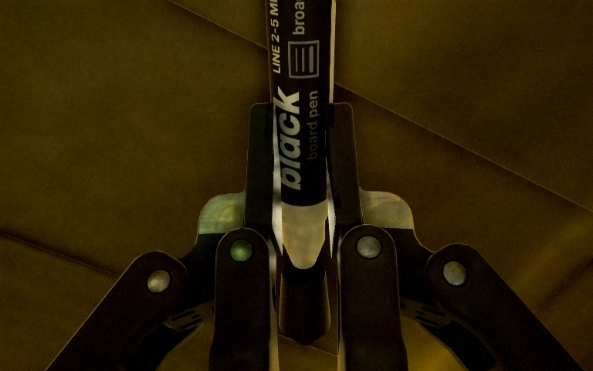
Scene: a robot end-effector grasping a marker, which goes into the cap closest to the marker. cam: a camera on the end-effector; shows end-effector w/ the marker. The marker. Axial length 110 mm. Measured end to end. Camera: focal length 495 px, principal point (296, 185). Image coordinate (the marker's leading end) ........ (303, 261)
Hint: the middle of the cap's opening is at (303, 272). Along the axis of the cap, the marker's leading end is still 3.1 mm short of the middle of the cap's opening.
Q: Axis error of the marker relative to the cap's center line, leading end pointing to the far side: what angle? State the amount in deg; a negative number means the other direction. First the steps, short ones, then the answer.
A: Leading end at (303, 261)
50 mm back along its center line: (302, 129)
If it were straight, that would be at (300, 127)
The difference has a component of 1.7 px to the near side
At about 1.34 px/mm, that's 1.7 / 1.34 = 1.3 mm
Its back end leans asin(1.3 / 50) = 1° that way, so its leading end points to the far side
Answer: 1
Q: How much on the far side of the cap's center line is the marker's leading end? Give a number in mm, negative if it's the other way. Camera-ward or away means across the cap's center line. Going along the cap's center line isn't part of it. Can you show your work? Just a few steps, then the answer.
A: Leading end at (303, 261), cap at (303, 272)
Gap along the axis ≈ 3.1 mm
Pushed straight in, it lands at (303, 268)
Its miss has a component of 4.4 px to the far side
Scale that way ≈ 1.86 px/mm
Offset = 4.4 / 1.86 = 2.4 mm
Answer: 2.4
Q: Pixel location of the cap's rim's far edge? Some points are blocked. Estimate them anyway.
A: (303, 259)
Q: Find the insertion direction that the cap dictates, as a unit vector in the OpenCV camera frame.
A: [0.02, 0.87, 0.50]
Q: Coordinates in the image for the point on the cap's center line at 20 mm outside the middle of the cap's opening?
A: (302, 224)
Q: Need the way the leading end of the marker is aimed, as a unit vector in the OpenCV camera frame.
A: [0.02, 0.86, 0.52]
